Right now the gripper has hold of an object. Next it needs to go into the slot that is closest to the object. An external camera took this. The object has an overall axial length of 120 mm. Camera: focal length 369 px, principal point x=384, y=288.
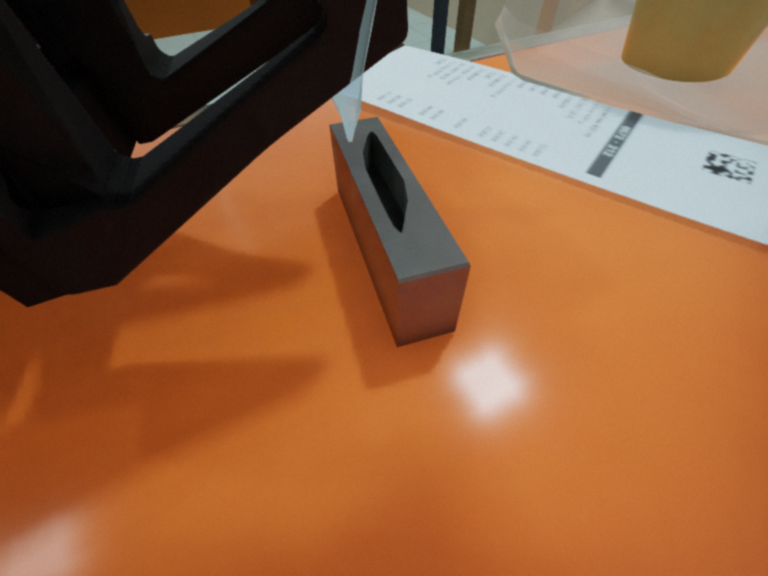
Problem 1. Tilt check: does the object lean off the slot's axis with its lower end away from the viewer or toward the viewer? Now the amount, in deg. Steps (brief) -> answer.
Lower end at x=337, y=95
10 mm back along its center line: x=341, y=50
If it were straight, that would be at x=332, y=49
The difference has a component of 0.3 px away from the viewer
At about 1.57 px/mm, that's 0.3 / 1.57 = 0.2 mm
Its tail end leans asin(0.2 / 10) = 1° that way, so its lower end points toward the viewer
=> toward, 1 degree
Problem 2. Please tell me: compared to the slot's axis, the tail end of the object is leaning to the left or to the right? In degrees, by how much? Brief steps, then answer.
Lower end at x=337, y=95
10 mm back along its center line: x=341, y=50
If it were straight, that would be at x=332, y=49
The difference has a component of 9.4 px to the right
At about 4.41 px/mm, that's 9.4 / 4.41 = 2.1 mm
Its tail end leans asin(2.1 / 10) = 12° that way, so its lower end points to the left
=> right, 12 degrees
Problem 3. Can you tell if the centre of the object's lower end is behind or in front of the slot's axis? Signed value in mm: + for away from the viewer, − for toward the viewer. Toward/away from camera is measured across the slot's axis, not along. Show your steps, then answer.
Lower end at x=337, y=95, slot at x=384, y=174
Gap along the axis ≈ 22.3 mm
Pushed straight in, it lands at x=345, y=174
Its miss has a component of 2.0 px away from the viewer
Scale that way ≈ 1.95 px/mm
Offset = 2.0 / 1.95 = 1.0 mm
=> 1.0
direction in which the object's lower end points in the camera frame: [-0.20, 0.65, 0.73]
